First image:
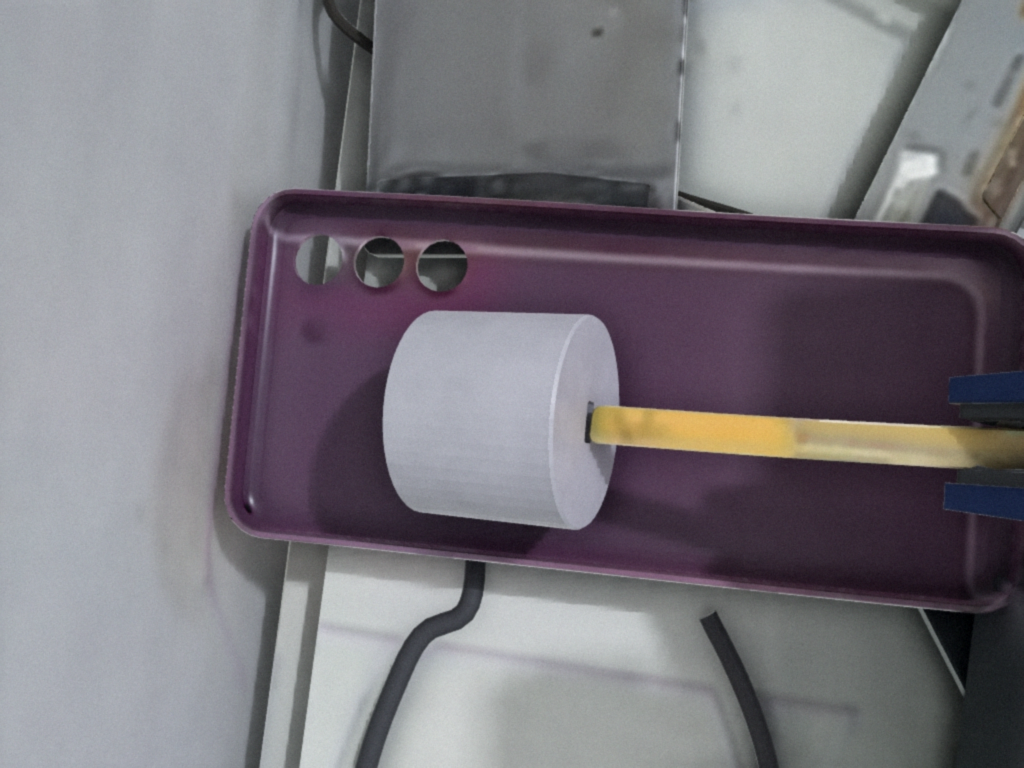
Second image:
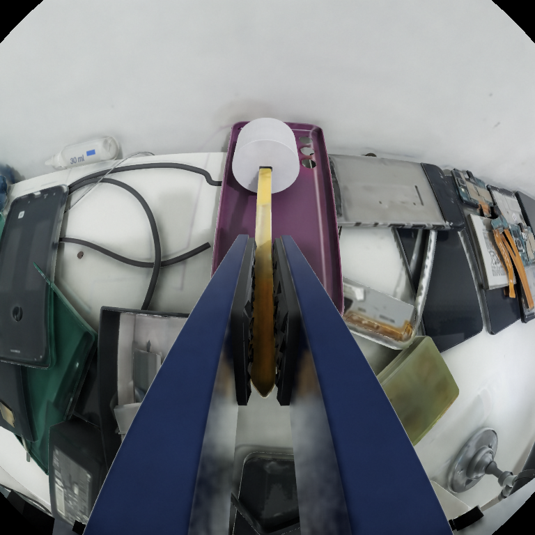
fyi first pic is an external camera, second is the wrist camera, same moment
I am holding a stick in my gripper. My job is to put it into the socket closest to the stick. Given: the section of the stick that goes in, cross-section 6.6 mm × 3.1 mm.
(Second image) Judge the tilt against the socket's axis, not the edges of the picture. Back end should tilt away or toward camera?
away
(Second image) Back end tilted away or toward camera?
toward
